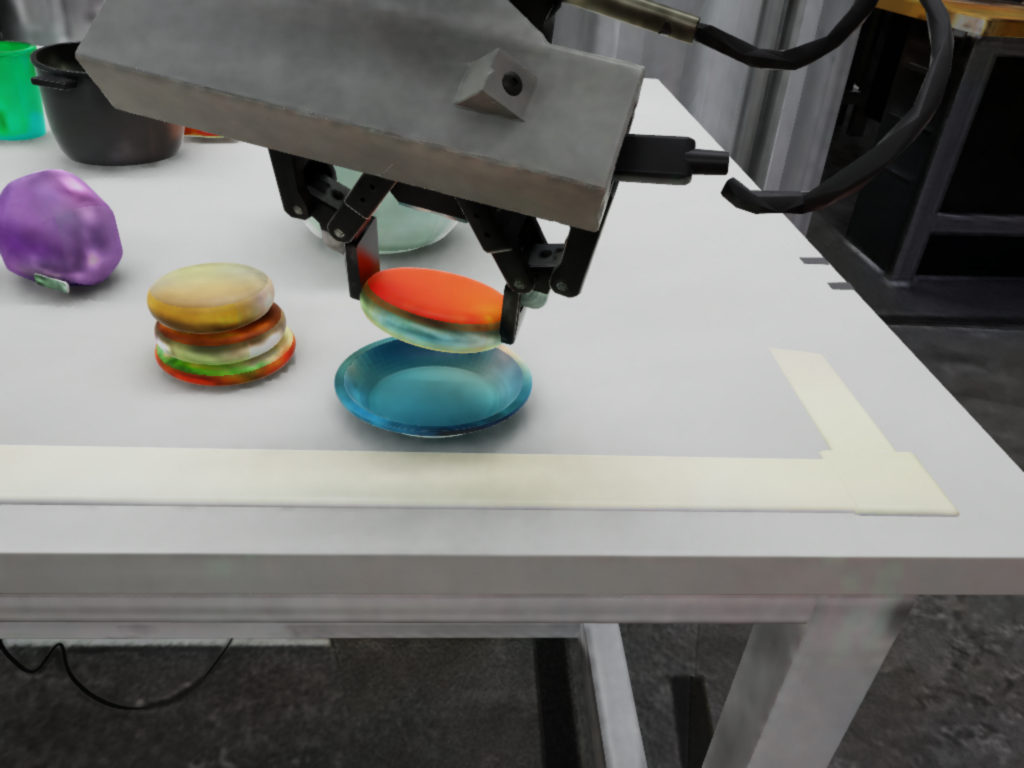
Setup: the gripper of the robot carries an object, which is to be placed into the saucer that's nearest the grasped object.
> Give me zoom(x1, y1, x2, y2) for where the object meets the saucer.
zoom(260, 210, 600, 550)
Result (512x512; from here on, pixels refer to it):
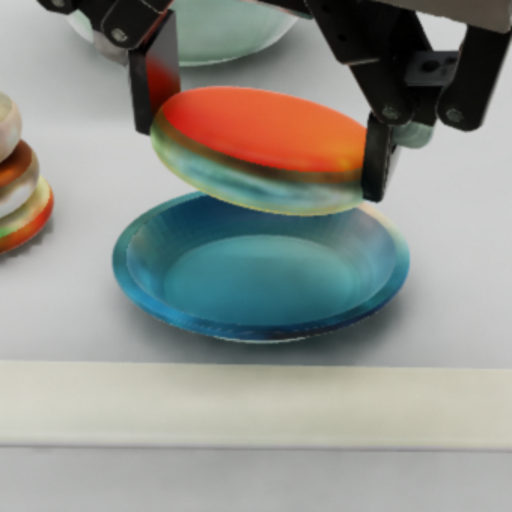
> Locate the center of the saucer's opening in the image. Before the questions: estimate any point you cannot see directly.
[262, 251]
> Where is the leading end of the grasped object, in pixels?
[262, 175]
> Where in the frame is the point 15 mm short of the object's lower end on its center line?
[270, 132]
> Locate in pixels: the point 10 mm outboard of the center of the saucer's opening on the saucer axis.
[262, 226]
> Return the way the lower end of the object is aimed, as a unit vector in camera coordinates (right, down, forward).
[-0.22, 0.88, 0.42]
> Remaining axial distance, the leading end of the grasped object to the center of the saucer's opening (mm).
29.5 mm
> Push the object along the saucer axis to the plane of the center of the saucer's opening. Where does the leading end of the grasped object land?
[262, 251]
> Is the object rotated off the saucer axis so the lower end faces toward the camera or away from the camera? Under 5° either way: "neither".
Toward
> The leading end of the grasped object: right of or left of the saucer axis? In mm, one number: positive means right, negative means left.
0.1
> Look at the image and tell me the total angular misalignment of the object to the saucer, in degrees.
12.1°
